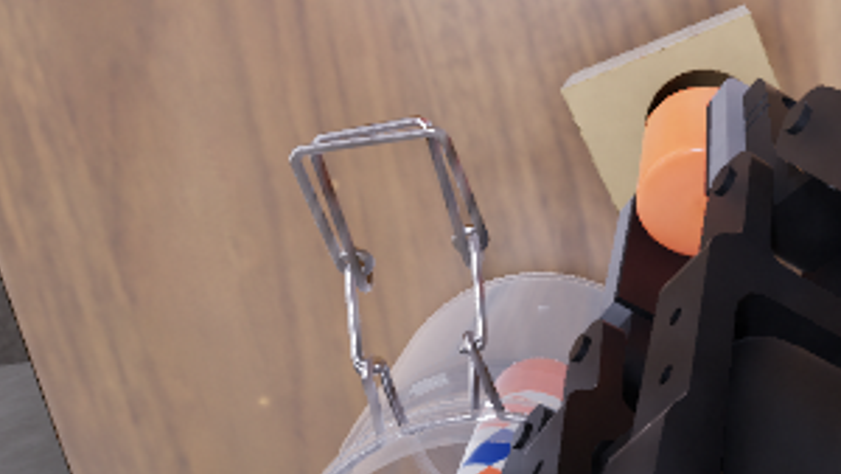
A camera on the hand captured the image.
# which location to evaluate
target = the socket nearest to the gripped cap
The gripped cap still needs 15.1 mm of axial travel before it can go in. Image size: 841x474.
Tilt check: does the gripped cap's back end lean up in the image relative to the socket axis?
No

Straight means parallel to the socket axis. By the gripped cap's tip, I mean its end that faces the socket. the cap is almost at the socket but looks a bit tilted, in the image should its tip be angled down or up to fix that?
its tip should be angled down.

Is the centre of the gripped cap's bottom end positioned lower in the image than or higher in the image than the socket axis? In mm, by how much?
Higher, 0.3 mm

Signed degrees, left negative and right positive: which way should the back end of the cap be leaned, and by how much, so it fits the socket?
+2°

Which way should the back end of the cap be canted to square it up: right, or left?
It should be canted right.
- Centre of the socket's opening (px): (704, 127)
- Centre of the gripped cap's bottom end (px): (705, 141)
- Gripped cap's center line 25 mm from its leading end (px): (704, 206)
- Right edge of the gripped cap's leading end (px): (766, 141)
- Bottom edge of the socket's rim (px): (705, 184)
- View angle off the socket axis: 13 degrees
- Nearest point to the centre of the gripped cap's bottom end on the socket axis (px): (706, 142)
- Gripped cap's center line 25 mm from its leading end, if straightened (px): (708, 172)
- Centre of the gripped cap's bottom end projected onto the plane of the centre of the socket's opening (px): (704, 126)
